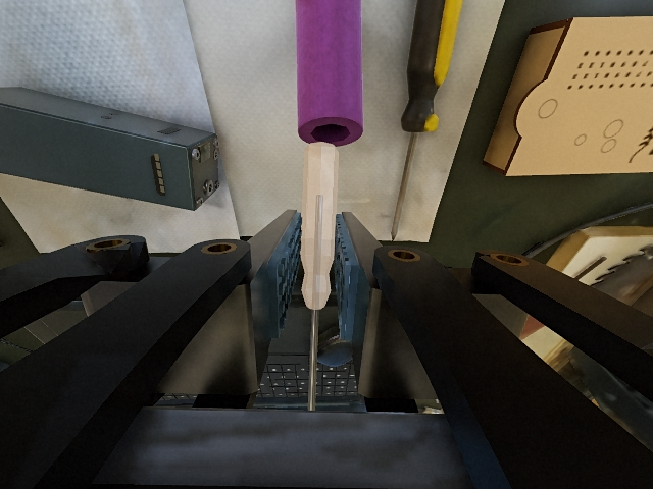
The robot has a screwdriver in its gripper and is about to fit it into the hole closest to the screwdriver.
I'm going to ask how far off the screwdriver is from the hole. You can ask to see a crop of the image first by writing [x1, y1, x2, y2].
[240, 60, 430, 250]
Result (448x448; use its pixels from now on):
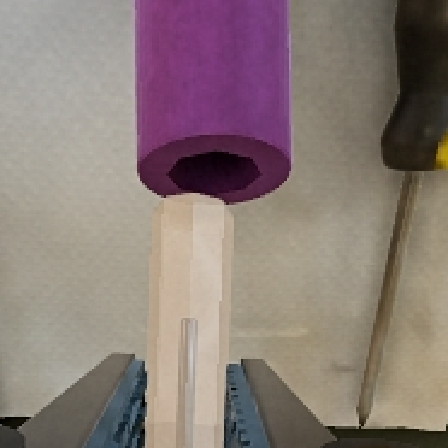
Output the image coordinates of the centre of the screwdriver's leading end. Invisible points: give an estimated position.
[193, 207]
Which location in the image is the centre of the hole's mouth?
[214, 174]
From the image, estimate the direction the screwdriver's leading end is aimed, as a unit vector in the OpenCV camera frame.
[0.04, -1.00, 0.01]
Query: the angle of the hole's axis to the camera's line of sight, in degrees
65°
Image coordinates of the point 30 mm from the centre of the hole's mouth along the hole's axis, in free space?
[217, 331]
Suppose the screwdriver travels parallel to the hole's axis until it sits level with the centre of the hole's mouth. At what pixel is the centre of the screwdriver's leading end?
[192, 180]
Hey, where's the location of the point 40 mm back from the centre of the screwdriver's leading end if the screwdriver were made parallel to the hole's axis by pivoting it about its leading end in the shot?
[197, 411]
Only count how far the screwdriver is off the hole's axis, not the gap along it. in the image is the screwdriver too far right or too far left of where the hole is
too far left
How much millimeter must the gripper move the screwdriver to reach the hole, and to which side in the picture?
4.2 mm to the right
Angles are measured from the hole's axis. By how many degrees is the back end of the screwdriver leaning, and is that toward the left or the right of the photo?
3°, toward the left.
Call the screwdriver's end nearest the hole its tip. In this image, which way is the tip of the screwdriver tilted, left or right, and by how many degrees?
Right, 3 degrees
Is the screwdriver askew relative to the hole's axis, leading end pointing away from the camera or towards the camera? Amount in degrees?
away, 1°
